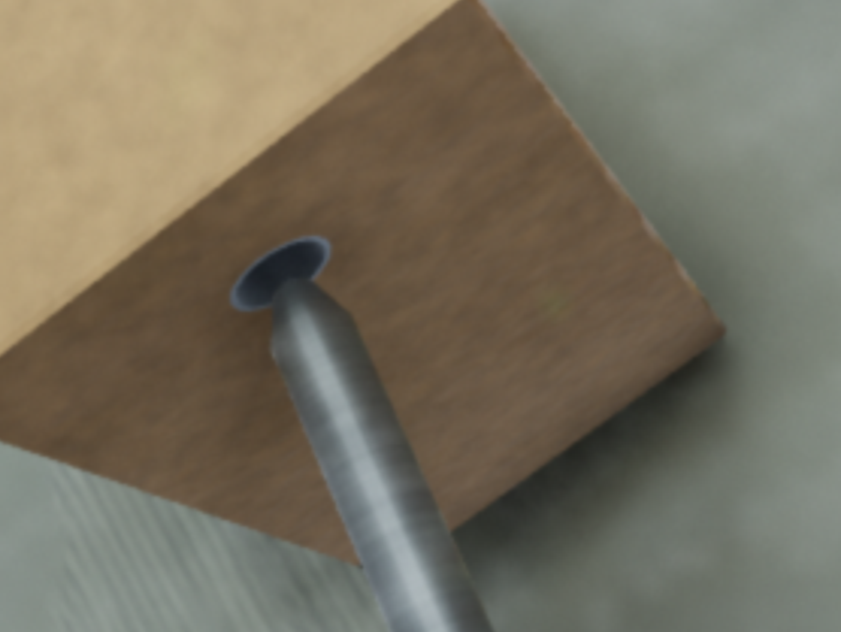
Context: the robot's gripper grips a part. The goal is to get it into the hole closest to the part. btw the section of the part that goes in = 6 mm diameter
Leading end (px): (291, 287)
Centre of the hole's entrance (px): (281, 274)
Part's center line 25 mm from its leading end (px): (431, 606)
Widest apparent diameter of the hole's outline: 103 px
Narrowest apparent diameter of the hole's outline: 44 px
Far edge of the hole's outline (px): (292, 292)
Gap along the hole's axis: 1.2 mm
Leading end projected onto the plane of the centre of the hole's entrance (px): (283, 274)
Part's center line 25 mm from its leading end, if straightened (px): (485, 588)
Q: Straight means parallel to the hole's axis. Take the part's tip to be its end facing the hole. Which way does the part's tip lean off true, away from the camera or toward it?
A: Away
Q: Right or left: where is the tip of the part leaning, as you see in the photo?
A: right
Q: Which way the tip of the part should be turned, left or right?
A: It should be turned to the left.
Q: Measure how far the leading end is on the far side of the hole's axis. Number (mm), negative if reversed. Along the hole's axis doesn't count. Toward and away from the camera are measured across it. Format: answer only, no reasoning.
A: 0.3
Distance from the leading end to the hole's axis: 0.3 mm
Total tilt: 9°
